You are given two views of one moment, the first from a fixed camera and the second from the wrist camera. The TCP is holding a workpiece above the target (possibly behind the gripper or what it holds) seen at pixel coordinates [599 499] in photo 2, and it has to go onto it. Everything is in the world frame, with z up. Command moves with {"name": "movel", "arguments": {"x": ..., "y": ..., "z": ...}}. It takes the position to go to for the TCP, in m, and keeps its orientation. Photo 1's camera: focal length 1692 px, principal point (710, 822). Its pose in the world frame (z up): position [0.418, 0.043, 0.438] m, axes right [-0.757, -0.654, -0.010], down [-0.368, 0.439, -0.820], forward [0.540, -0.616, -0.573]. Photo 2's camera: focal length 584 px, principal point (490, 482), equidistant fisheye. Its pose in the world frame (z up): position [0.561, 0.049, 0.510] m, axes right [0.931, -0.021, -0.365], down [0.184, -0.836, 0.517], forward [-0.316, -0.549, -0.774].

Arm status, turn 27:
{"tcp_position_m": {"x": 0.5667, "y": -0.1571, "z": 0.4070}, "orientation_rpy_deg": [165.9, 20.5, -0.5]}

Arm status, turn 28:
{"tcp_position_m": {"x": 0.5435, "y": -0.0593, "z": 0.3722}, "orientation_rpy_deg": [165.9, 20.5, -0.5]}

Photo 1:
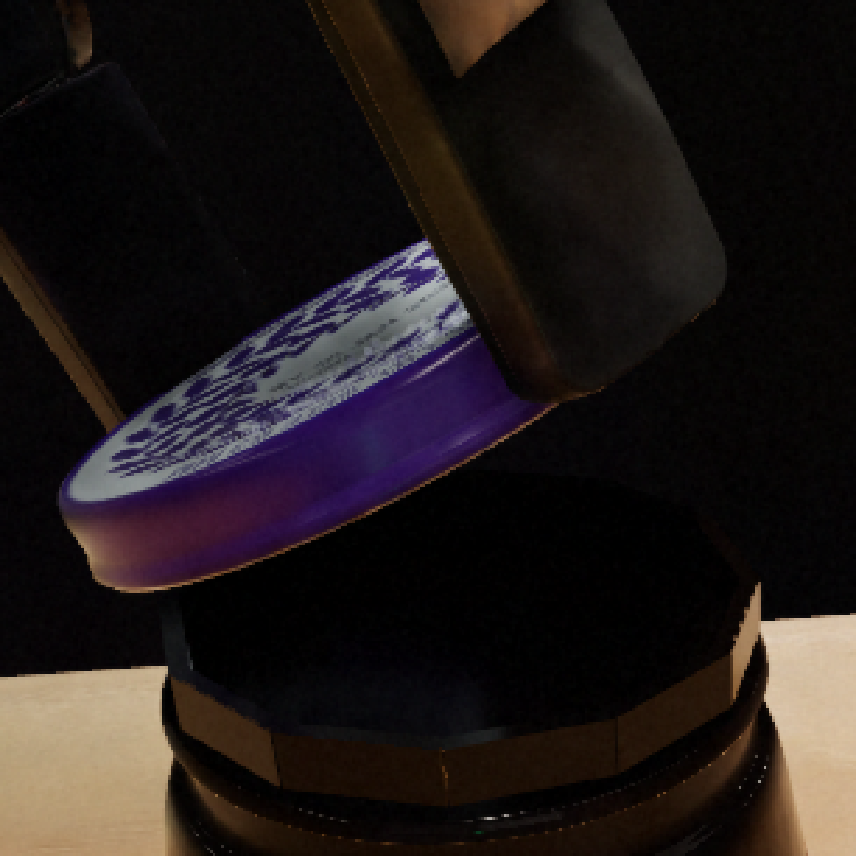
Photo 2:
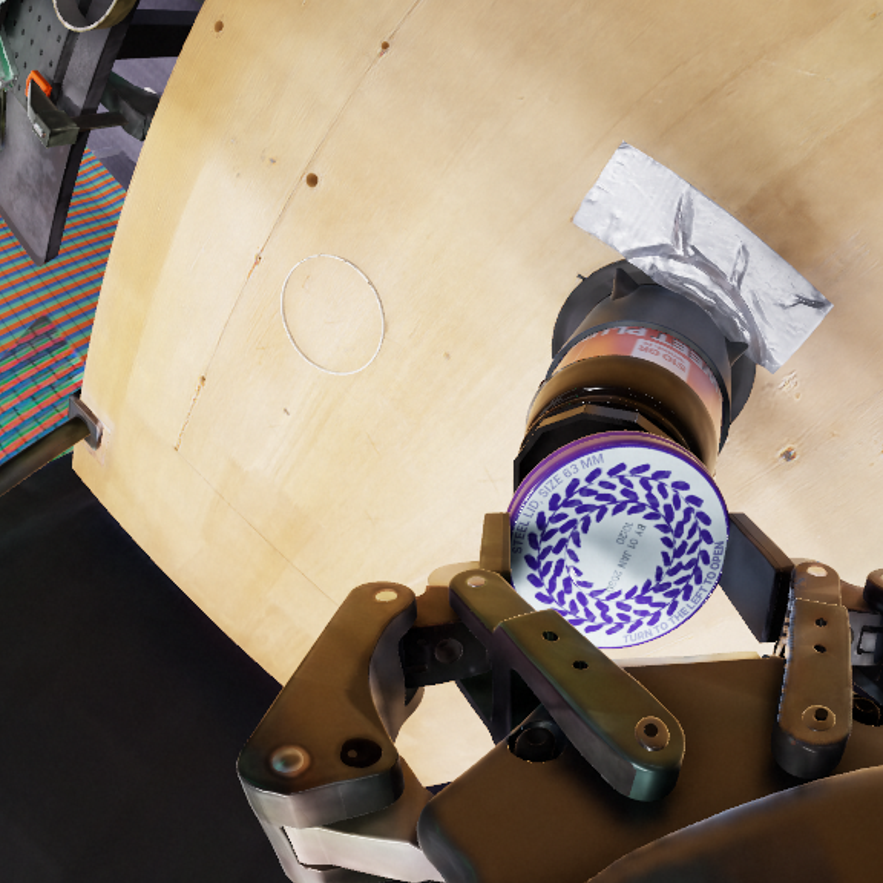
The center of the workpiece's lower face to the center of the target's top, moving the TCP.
{"name": "movel", "arguments": {"x": 0.5345, "y": -0.0571, "z": 0.3557}}
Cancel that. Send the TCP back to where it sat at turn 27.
{"name": "movel", "arguments": {"x": 0.5667, "y": -0.1571, "z": 0.4070}}
